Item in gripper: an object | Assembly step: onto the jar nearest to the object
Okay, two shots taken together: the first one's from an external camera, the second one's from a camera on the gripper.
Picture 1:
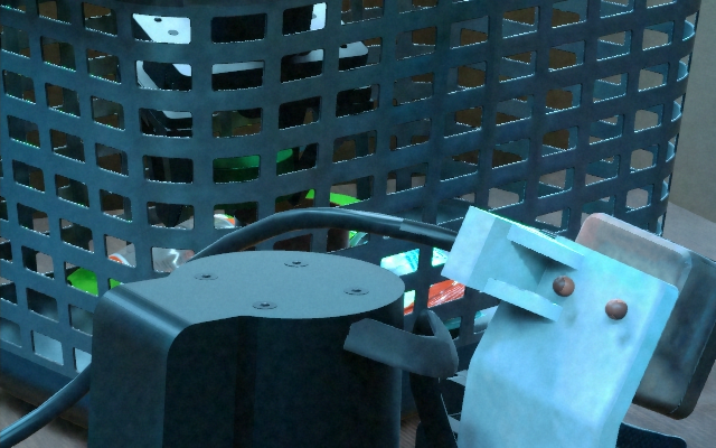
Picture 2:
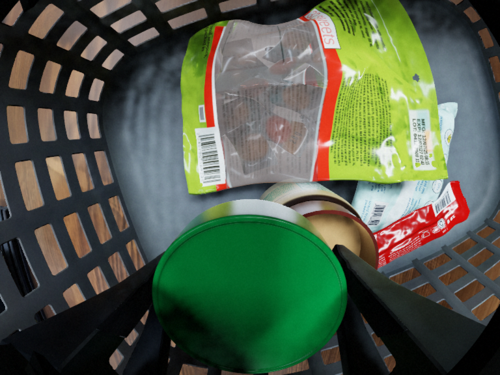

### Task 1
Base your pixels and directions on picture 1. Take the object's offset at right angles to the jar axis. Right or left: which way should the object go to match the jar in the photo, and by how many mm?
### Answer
Right, 31.3 mm
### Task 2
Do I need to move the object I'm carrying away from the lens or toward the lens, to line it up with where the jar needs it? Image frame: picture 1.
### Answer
I need to move it away from the lens.
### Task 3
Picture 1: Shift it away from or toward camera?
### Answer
Away
